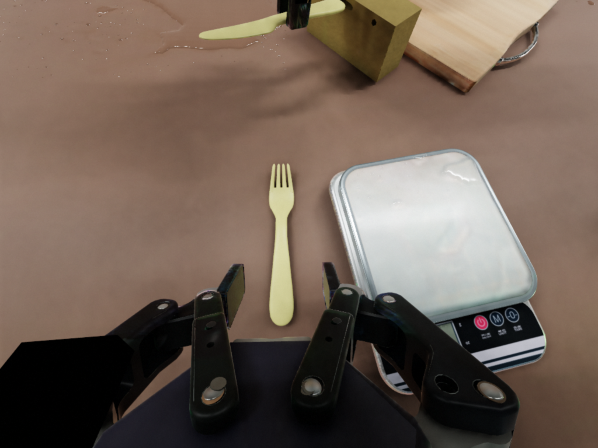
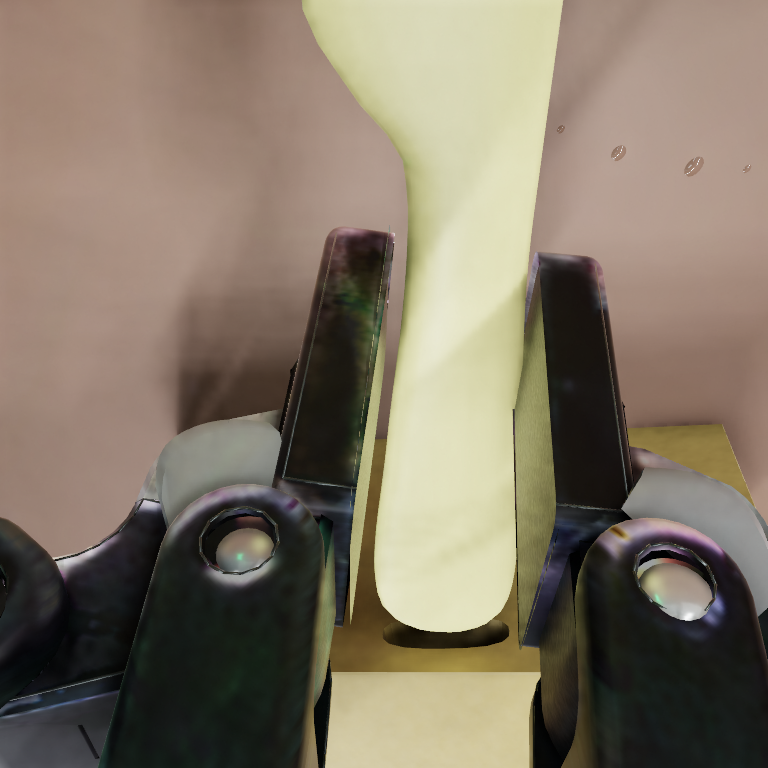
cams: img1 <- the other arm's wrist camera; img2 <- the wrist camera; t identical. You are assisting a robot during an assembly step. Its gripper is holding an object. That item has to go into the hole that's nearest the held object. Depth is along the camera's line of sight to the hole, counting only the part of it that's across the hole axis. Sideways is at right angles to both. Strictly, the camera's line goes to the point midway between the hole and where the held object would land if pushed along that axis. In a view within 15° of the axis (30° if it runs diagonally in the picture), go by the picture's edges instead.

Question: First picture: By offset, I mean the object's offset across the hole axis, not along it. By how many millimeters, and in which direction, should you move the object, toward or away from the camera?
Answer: 1.7 mm away from the camera
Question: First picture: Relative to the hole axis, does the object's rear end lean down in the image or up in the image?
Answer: Up
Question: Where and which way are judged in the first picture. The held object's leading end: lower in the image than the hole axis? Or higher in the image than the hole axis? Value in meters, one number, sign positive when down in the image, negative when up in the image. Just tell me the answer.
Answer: -0.0010
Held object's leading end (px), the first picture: (343, 3)
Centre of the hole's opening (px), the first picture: (345, 3)
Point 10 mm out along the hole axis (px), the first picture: (339, 7)
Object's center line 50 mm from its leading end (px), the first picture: (307, 12)
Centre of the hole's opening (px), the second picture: (445, 632)
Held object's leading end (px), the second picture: (439, 625)
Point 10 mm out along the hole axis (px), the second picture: (440, 597)
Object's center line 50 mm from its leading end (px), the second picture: (456, 443)
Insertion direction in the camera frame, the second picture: [0.13, 0.80, 0.58]
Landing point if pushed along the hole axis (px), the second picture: (441, 640)
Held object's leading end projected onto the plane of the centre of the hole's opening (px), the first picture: (345, 2)
